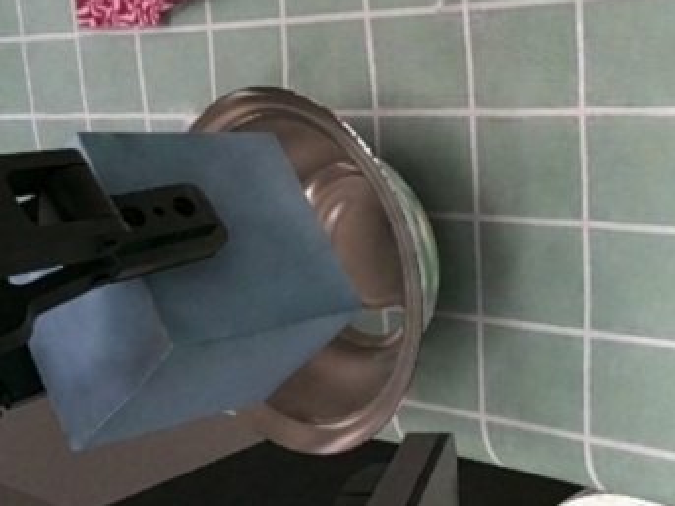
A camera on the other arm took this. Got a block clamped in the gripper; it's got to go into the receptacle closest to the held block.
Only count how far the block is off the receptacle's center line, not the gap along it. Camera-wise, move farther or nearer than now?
Farther
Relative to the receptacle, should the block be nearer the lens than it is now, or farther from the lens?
Farther
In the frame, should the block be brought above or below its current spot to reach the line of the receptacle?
Below
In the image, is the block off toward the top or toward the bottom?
Top
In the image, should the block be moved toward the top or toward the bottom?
Bottom
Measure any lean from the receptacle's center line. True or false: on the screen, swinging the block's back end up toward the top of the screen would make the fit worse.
True
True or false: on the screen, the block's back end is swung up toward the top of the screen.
True
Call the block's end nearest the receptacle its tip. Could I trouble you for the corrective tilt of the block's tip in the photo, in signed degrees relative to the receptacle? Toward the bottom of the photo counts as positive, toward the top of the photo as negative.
-4.7°
